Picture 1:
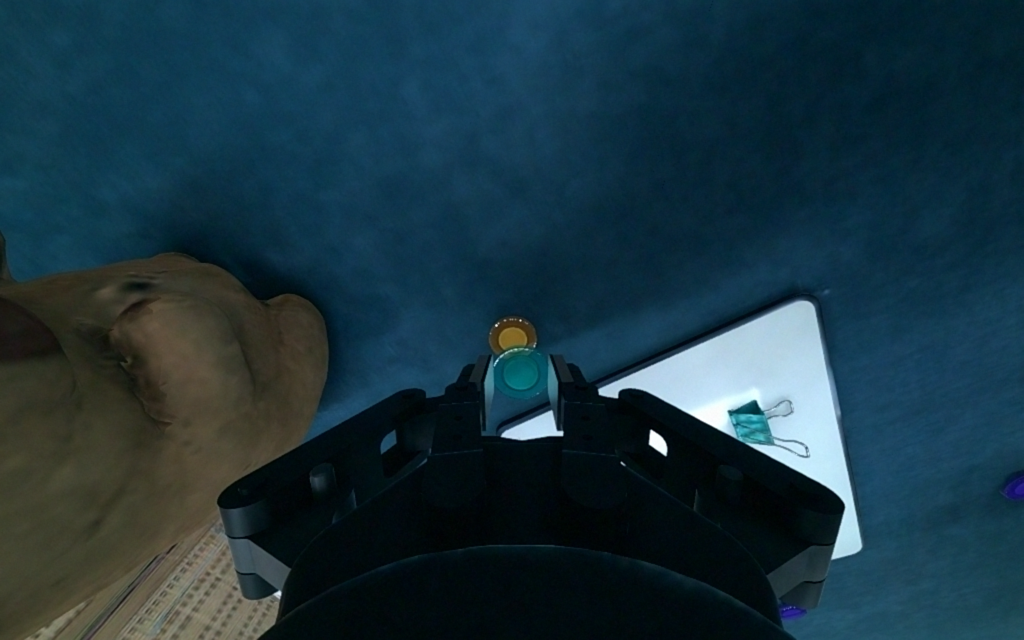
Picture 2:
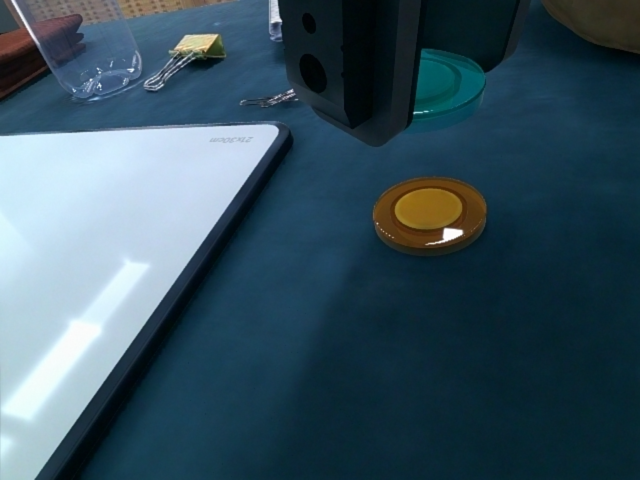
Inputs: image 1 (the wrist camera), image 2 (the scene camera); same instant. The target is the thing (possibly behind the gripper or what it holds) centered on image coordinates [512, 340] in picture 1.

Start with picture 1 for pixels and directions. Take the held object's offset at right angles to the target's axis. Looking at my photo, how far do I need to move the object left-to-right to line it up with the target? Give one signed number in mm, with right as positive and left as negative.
-4.5 mm
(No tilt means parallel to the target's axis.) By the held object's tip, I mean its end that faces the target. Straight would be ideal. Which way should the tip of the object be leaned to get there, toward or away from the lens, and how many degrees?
Toward the lens, 6°
